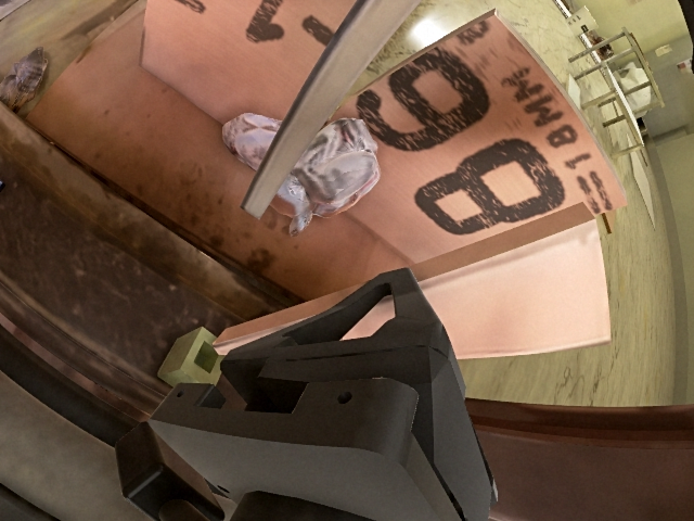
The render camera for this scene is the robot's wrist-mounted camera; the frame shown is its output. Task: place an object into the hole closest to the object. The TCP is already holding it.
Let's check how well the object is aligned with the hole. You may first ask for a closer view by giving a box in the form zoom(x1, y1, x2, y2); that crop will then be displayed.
zoom(170, 290, 280, 400)
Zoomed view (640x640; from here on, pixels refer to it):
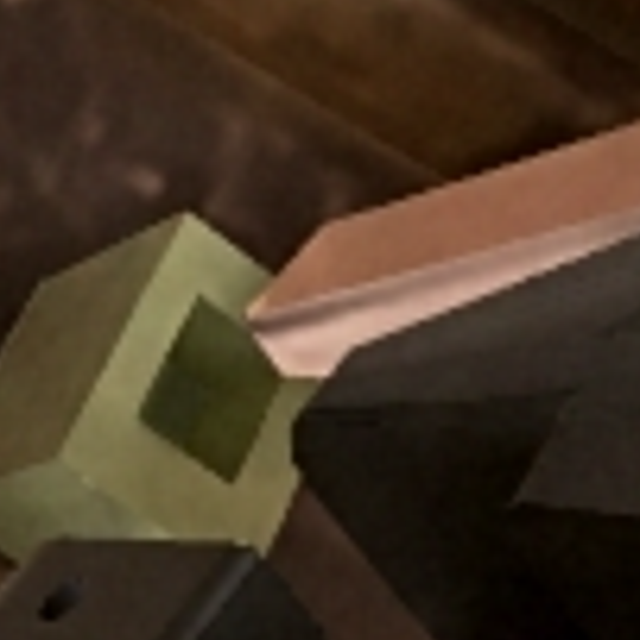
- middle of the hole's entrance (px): (215, 389)
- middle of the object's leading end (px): (303, 298)
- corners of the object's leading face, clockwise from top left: (323, 223), (363, 281), (282, 375), (239, 316)
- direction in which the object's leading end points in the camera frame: [-0.85, 0.22, 0.48]
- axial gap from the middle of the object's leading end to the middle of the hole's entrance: 10.3 mm
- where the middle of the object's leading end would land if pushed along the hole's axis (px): (259, 315)

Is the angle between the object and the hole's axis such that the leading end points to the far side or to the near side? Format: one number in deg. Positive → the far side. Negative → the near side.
-4.5

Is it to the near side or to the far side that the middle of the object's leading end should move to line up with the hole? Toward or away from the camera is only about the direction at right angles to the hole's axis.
near side

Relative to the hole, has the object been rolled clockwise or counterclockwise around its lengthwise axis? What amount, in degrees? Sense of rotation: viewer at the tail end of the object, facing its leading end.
13.7° clockwise

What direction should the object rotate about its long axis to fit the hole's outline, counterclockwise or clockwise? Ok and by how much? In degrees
13.7° counterclockwise

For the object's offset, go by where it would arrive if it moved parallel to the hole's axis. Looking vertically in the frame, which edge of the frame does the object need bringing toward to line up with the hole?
The bottom edge

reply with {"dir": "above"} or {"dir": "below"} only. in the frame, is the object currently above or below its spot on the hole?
{"dir": "above"}
